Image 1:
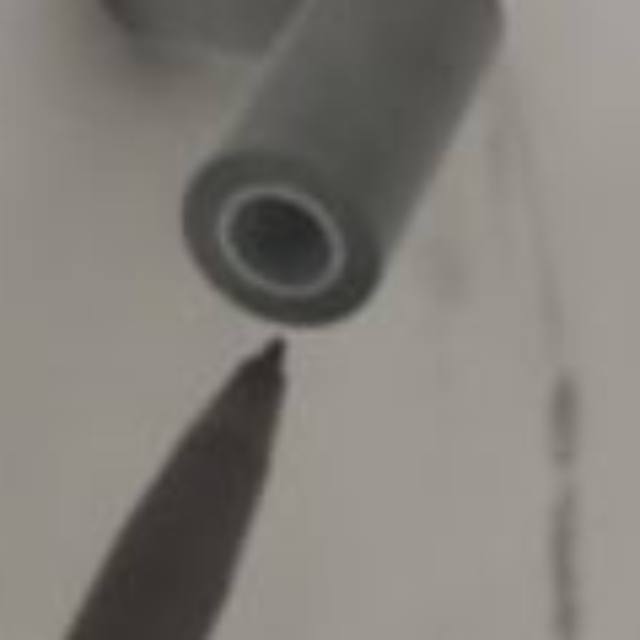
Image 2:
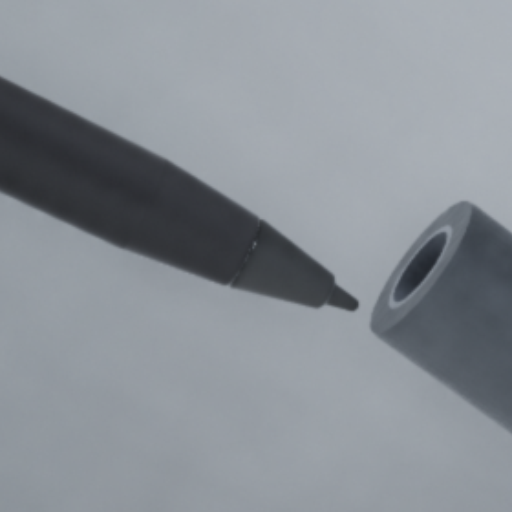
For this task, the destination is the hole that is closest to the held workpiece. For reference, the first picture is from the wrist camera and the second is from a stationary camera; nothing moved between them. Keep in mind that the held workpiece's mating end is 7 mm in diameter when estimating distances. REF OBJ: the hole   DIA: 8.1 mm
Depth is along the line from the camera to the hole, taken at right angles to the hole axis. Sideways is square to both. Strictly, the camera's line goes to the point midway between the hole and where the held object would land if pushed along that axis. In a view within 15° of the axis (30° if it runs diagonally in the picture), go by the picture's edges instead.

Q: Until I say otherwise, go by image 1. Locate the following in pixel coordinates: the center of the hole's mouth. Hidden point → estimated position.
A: (280, 242)

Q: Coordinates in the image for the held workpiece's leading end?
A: (280, 338)

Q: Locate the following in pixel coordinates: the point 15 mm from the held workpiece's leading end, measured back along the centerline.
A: (206, 493)

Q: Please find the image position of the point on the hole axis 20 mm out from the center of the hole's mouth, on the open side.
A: (179, 416)

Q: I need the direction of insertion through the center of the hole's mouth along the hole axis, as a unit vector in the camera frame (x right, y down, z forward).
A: [0.33, -0.71, 0.62]

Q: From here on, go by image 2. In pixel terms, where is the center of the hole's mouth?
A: (420, 266)

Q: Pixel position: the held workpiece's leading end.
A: (358, 307)

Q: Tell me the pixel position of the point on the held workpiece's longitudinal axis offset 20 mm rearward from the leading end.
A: (163, 213)

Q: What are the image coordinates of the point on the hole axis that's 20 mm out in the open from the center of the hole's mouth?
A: (249, 139)

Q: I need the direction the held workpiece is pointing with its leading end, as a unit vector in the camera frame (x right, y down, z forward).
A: [0.86, 0.40, 0.31]

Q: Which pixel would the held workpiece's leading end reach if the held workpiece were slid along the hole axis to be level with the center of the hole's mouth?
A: (381, 324)

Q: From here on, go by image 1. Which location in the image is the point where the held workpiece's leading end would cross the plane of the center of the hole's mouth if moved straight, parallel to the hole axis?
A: (293, 315)

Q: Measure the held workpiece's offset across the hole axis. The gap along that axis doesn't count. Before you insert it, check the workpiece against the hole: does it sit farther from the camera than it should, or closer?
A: Farther

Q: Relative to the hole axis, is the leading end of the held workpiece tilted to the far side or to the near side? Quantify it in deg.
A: 9.7 degrees to the near side
